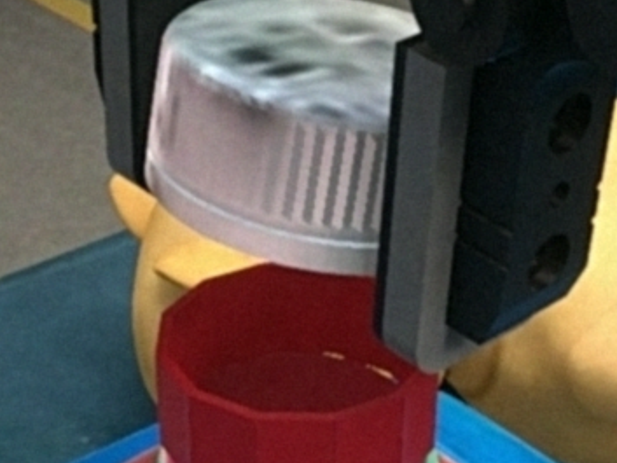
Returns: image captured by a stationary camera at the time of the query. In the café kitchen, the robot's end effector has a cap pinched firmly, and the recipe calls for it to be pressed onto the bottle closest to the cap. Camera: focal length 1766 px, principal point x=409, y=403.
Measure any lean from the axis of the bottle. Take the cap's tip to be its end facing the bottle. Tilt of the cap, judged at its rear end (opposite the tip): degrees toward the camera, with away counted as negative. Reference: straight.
-5°

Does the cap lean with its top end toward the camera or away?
away

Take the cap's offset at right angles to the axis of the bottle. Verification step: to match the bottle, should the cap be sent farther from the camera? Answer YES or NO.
NO

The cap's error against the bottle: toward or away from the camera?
Away

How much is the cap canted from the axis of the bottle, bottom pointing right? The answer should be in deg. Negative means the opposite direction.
-8

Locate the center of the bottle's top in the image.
x=298, y=336

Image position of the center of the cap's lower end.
x=321, y=190

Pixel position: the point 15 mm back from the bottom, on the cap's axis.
x=342, y=67

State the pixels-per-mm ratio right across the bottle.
8.4

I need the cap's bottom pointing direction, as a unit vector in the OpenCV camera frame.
[-0.17, 0.84, 0.51]

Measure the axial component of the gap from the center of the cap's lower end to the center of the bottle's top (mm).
18.4 mm

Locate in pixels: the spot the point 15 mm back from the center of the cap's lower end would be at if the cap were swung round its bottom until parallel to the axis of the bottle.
x=323, y=70

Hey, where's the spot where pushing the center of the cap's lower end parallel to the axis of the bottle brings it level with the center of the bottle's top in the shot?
x=320, y=325
